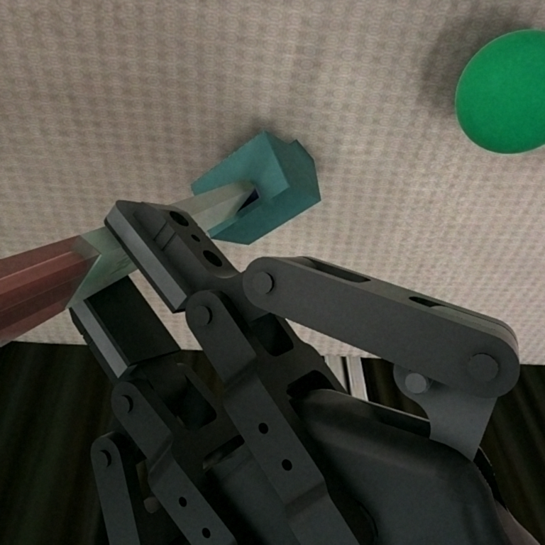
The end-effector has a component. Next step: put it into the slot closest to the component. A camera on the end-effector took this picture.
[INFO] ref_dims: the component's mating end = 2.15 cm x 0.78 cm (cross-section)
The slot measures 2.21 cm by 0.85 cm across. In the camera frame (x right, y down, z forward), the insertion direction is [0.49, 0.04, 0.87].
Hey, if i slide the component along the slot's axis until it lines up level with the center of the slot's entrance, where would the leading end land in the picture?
(242, 198)
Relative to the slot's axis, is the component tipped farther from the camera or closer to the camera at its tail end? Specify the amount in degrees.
Closer, 21.9 degrees
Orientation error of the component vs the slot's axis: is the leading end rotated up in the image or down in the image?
Up
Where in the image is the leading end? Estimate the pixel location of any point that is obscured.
(239, 197)
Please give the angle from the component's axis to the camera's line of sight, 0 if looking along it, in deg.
18.1 degrees
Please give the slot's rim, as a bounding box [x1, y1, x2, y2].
[225, 185, 259, 216]
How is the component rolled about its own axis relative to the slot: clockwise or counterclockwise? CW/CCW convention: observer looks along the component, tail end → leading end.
Counterclockwise
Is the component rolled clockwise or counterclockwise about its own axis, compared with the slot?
Counterclockwise
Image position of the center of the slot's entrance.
(242, 201)
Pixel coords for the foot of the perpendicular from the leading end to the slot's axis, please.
(239, 200)
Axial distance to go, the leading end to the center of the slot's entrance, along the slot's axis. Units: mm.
2.7 mm
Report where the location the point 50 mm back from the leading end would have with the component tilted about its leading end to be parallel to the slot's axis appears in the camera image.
(182, 178)
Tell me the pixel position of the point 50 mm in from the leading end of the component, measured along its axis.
(210, 210)
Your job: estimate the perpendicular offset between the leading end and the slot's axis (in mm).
1.8 mm
